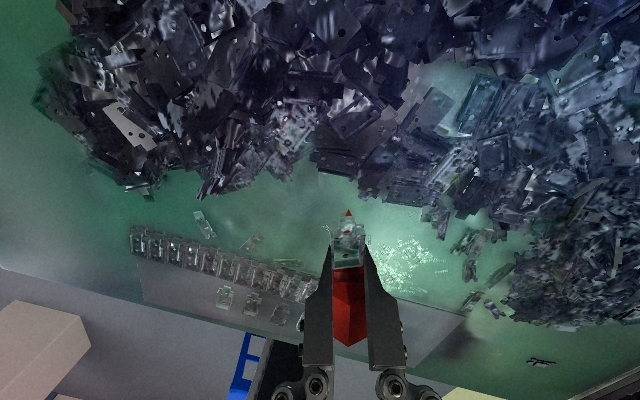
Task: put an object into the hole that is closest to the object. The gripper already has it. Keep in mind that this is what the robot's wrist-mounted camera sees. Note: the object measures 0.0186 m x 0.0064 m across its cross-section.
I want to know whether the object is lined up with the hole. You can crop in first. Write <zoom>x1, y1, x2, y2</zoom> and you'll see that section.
<zoom>280, 190, 400, 310</zoom>
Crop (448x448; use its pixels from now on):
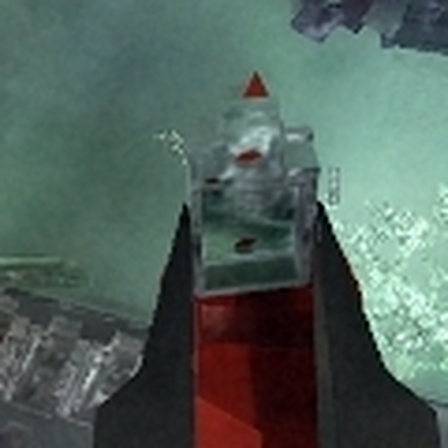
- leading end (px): (248, 274)
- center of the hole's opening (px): (260, 326)
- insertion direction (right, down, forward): [0.03, 0.86, 0.51]
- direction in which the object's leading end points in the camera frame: [0.05, 0.76, 0.65]
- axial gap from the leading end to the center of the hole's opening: 9 mm
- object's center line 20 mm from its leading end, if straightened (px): (251, 180)
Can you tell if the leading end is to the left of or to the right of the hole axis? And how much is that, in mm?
2 mm left
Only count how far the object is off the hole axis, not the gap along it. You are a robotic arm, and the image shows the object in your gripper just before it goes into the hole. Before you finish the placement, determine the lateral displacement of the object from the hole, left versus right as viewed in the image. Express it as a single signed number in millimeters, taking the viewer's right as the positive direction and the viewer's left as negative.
-2 mm
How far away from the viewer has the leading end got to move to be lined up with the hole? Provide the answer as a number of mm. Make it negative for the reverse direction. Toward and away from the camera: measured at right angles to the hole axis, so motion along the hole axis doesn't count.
-3
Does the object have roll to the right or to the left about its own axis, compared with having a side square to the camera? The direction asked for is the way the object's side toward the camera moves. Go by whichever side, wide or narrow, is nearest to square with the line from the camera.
right
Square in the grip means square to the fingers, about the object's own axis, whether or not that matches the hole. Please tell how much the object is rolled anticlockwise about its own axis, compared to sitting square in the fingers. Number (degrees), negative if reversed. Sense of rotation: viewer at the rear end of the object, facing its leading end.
7.3
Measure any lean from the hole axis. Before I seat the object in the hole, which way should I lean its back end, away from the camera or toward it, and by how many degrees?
Away from the camera, by 10.1 degrees.
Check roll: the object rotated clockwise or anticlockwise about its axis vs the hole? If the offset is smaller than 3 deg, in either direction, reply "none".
anticlockwise
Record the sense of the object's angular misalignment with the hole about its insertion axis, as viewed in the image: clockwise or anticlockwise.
anticlockwise
